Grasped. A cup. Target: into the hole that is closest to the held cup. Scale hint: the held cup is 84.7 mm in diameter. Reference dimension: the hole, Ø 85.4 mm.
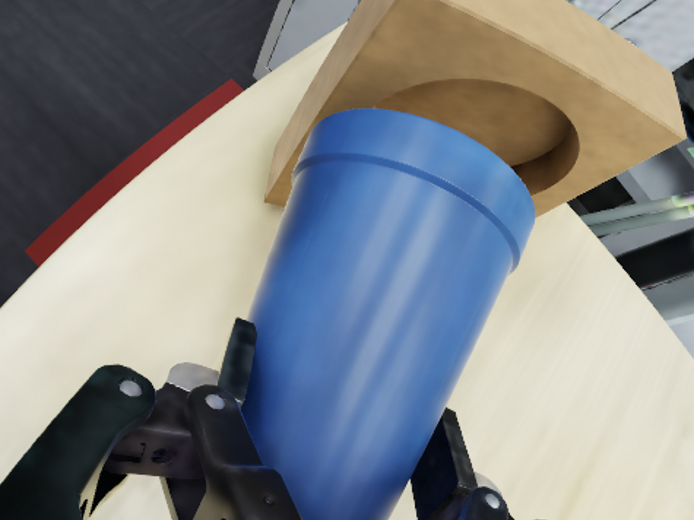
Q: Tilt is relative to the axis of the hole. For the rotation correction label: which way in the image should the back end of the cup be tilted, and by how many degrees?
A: Right, 16°
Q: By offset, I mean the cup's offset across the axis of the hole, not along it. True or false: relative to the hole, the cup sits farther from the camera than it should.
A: False
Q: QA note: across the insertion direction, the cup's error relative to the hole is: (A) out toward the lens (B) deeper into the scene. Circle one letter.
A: A
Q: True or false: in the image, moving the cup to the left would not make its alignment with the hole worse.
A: False
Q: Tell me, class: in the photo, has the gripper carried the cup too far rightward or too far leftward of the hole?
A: It has carried it too far leftward.
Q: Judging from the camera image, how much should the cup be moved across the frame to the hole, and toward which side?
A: 17 mm toward the right
